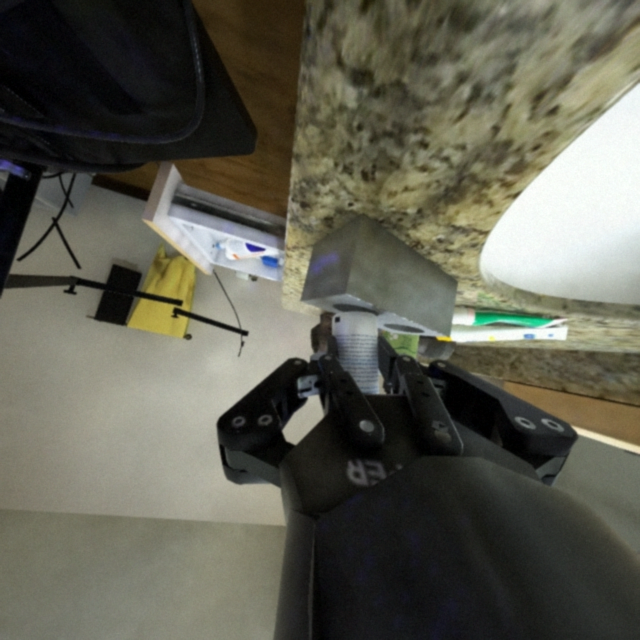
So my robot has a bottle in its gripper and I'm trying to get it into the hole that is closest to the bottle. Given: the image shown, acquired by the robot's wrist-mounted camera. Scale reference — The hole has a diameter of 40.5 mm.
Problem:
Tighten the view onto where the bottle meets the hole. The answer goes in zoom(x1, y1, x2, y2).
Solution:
zoom(290, 260, 420, 390)
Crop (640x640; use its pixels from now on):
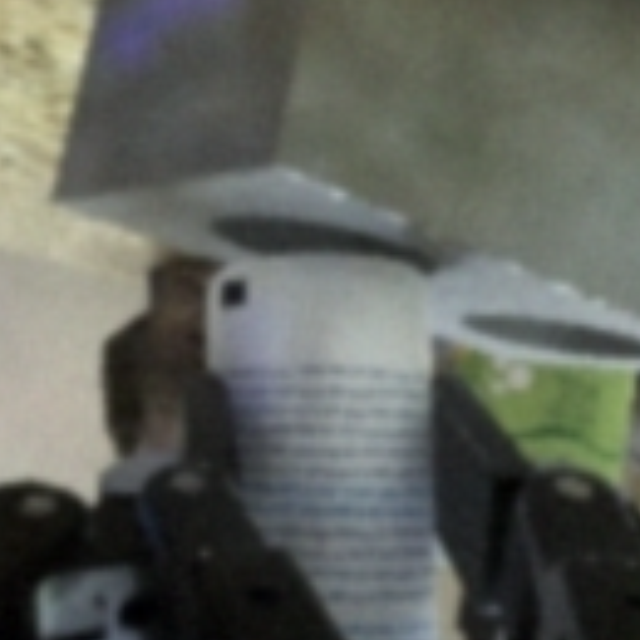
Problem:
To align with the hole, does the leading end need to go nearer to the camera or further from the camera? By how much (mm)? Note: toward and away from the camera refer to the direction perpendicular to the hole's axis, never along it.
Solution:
Hard to tell from this view: somewhere between 11.0 mm nearer and 7.0 mm further. I'd look again from closer, or from another side.
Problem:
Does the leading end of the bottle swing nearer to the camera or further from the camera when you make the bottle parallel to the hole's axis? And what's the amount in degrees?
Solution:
1° nearer
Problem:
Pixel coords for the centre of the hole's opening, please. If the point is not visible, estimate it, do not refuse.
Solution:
(321, 249)
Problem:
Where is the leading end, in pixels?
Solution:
(316, 271)
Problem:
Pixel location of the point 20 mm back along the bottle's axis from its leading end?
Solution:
(317, 386)
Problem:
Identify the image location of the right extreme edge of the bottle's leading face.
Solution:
(421, 271)
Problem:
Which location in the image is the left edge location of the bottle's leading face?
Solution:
(214, 271)
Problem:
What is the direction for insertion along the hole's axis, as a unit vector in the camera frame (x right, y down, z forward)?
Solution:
[0.22, -0.97, 0.12]
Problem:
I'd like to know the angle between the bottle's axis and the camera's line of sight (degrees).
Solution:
79
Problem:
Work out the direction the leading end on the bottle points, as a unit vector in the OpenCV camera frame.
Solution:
[0.02, -0.99, 0.17]
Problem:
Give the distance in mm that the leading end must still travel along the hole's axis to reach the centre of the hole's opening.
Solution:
4.6 mm
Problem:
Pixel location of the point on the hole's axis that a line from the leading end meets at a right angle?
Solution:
(316, 274)
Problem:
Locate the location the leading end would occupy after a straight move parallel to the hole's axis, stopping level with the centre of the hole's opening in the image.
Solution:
(321, 246)
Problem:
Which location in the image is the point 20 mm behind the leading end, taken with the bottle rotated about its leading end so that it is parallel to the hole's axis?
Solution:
(293, 383)
